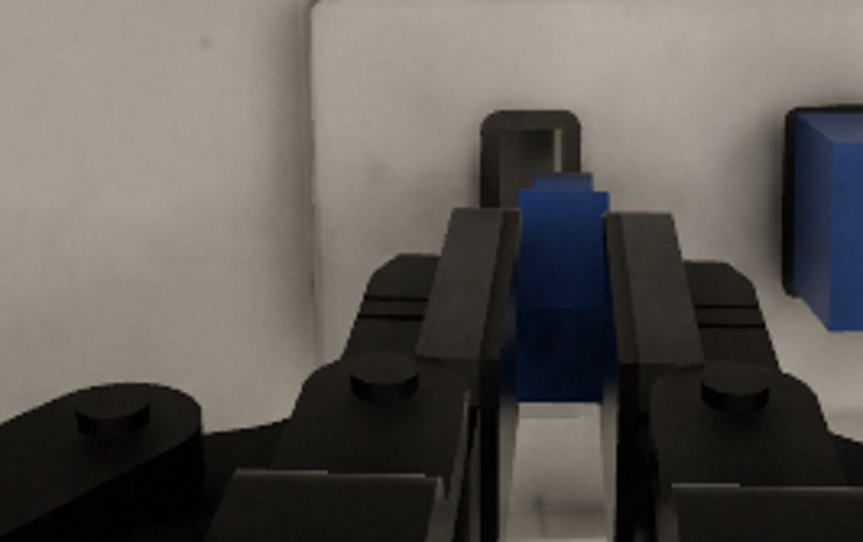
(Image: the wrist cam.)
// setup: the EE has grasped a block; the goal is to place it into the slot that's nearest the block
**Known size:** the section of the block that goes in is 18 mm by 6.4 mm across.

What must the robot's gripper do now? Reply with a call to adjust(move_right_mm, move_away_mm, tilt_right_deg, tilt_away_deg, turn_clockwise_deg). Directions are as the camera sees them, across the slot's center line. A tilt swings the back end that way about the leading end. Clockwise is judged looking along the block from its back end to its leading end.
adjust(-1.9, -2.6, 7, -4, -1)
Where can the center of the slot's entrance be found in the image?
(531, 210)
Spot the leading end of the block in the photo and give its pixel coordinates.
(561, 248)
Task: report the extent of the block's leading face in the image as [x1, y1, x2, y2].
[532, 171, 592, 324]
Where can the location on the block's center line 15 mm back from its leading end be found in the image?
(561, 304)
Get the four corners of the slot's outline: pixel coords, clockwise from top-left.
(498, 129), (563, 127), (563, 290), (499, 292)
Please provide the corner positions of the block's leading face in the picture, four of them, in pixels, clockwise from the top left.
(533, 171), (592, 172), (589, 324), (532, 323)
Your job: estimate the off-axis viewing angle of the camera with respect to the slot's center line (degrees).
15
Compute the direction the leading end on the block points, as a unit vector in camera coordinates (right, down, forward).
[0.04, -0.25, 0.97]
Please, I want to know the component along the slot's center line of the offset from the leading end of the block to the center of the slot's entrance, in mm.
9.6
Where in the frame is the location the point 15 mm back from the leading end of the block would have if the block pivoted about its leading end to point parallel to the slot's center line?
(576, 290)
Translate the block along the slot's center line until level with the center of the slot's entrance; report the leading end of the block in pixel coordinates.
(553, 226)
